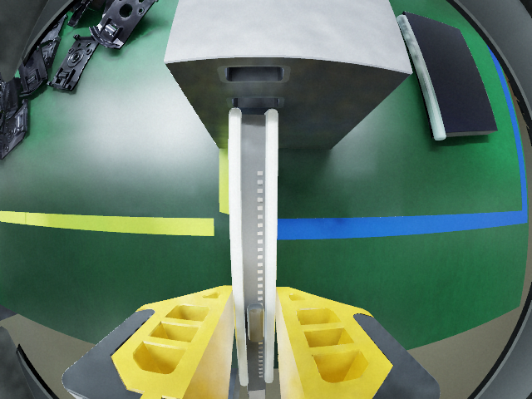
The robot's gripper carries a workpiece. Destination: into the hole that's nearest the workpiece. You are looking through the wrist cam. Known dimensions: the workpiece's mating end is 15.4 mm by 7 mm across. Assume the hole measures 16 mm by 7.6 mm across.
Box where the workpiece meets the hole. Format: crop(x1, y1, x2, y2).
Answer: crop(110, 50, 380, 320)
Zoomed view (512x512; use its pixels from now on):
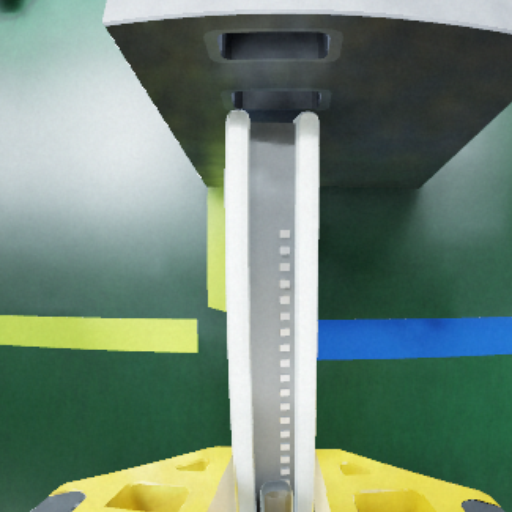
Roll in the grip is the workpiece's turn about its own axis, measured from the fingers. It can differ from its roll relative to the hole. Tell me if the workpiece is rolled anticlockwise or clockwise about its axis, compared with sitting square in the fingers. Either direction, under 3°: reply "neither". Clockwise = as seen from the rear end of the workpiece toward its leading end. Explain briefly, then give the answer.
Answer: Across its leading end, its midline runs from [226, 111] to [315, 114]
Square in the fingers, that would run from [226, 113] to [316, 112]
So it's rolled about 10° clockwise
=> clockwise
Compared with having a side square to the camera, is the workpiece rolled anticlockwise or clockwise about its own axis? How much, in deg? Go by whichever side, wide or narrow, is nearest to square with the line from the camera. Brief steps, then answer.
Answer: Across its leading end, its midline runs from [226, 111] to [315, 114]
Square to the camera, that would run from [226, 113] to [316, 113]
So it's rolled about 7° clockwise
=> clockwise, 7°
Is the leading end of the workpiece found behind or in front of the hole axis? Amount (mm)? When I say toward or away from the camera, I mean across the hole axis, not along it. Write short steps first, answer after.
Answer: Leading end at [271, 112], hole at [276, 100]
Gap along the axis ≈ 4.8 mm
Pushed straight in, it lands at [272, 88]
Its miss has a component of 12.0 px toward the viewer
Scale that way ≈ 2.46 px/mm
Offset = 12.0 / 2.46 = 4.9 mm
=> in front, 4.9 mm
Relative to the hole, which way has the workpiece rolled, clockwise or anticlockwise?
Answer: clockwise
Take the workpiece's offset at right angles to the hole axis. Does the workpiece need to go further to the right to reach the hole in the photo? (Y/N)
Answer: Y
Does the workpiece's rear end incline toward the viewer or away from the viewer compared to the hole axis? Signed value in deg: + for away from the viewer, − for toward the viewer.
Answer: 13
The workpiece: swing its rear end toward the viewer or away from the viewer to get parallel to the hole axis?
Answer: toward
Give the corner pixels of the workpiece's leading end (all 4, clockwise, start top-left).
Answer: [227, 107], [320, 110], [311, 117], [225, 115]
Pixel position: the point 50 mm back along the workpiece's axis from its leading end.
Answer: [272, 395]
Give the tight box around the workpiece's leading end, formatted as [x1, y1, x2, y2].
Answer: [225, 107, 320, 117]
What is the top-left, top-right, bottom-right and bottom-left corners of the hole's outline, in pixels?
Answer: [230, 91], [321, 91], [318, 109], [234, 109]
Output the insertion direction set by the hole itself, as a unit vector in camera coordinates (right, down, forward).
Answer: [0.00, -1.00, 0.06]
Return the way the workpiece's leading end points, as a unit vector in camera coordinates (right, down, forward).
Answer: [0.00, -0.99, -0.17]
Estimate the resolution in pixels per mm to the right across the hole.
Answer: 5.5
